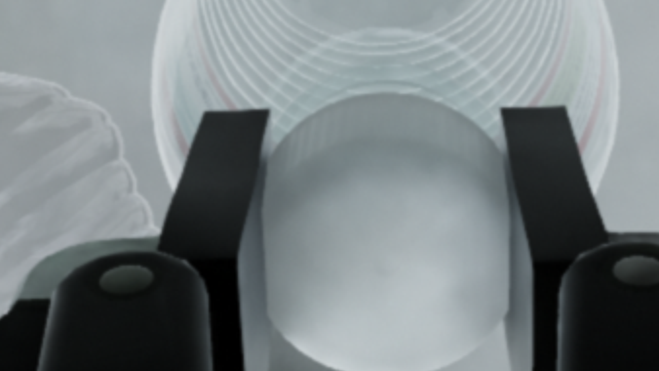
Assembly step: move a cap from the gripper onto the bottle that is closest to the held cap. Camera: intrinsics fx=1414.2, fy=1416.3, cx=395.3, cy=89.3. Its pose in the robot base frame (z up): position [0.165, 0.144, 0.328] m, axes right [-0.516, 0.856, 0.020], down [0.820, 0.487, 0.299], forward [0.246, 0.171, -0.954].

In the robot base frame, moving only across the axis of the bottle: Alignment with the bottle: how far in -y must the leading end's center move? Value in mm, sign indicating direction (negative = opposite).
+0.1
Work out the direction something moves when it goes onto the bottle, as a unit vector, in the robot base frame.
[0.00, 0.00, -1.00]
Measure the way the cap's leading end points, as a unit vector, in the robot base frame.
[-0.08, -0.02, -1.00]
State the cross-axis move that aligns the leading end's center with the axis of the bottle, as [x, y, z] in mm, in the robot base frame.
[-0.2, -0.1, 0.0]
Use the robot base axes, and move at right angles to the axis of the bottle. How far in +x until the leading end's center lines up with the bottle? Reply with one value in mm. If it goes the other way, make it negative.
-0.2
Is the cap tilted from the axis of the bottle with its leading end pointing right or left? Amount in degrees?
Right, 1 degree
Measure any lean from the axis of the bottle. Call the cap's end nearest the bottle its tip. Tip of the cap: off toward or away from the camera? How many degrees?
Toward, 4°
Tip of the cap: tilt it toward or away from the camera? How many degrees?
Away, 4°
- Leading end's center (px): [387, 213]
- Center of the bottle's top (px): [386, 188]
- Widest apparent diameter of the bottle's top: 260 px
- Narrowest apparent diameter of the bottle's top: 237 px
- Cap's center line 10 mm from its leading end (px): [386, 259]
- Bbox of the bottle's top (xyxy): [258, 65, 515, 305]
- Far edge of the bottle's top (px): [390, 306]
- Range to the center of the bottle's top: 15.6 cm
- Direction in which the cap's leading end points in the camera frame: [0.00, -0.37, 0.93]
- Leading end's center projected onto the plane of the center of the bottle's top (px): [386, 190]
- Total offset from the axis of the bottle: 0.2 mm
